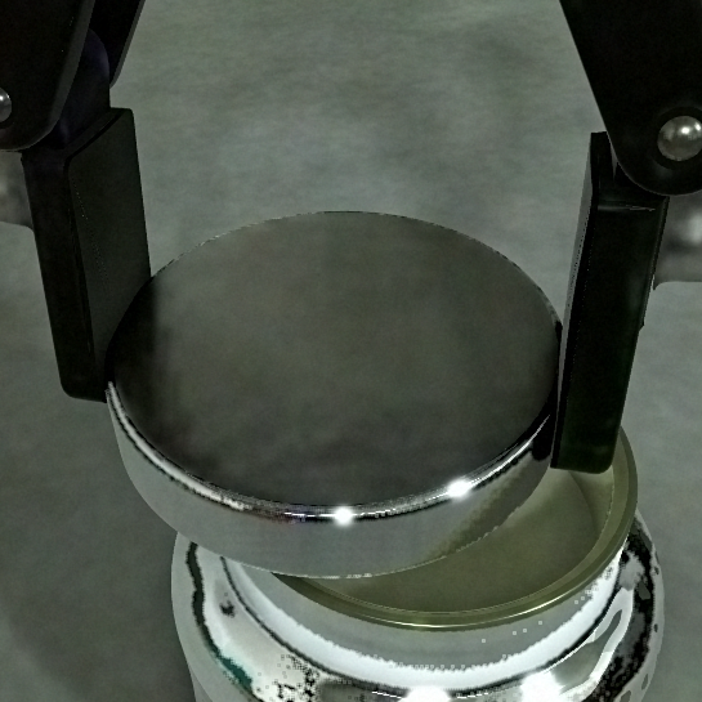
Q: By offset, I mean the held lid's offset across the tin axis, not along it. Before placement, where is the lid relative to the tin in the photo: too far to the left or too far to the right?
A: It's too far to the left.
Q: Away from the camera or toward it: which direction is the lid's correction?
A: Toward the camera.
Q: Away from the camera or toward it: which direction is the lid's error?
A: Away from the camera.
